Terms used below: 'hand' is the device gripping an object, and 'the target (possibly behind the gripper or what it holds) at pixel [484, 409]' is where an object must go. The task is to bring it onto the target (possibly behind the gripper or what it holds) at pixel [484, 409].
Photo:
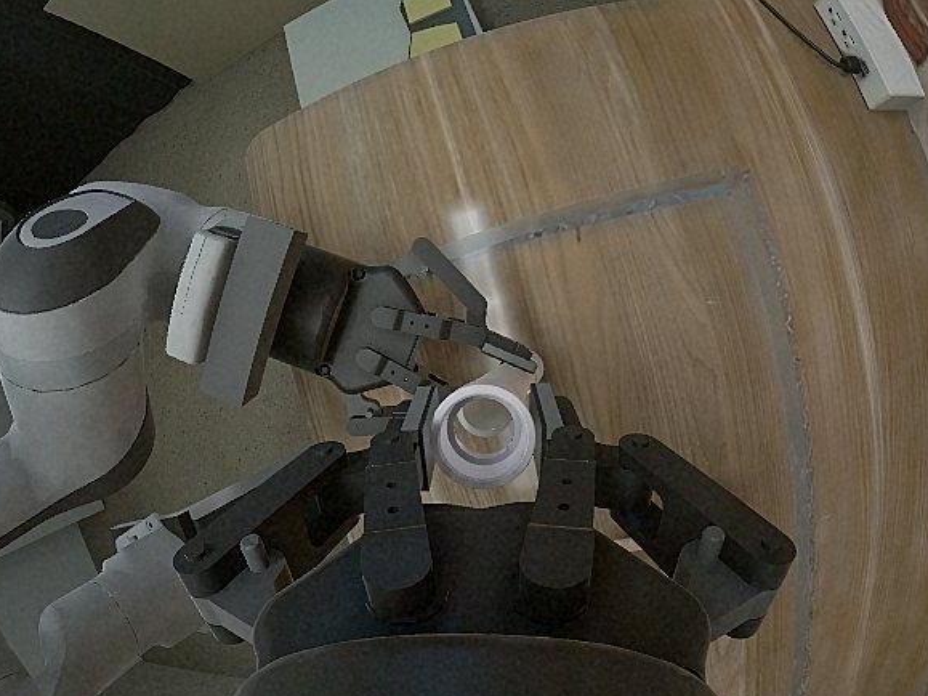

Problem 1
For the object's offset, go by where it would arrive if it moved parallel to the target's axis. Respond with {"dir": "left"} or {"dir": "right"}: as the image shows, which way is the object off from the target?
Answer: {"dir": "right"}

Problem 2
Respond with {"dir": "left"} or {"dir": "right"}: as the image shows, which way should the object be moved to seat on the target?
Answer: {"dir": "left"}

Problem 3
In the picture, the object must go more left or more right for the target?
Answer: More left

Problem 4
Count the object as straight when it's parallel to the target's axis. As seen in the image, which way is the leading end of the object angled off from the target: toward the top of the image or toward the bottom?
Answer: bottom

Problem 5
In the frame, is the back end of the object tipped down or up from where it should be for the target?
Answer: up

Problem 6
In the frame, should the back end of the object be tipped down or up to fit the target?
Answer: down

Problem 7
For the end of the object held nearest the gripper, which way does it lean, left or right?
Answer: right

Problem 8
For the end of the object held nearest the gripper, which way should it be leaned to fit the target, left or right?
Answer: left
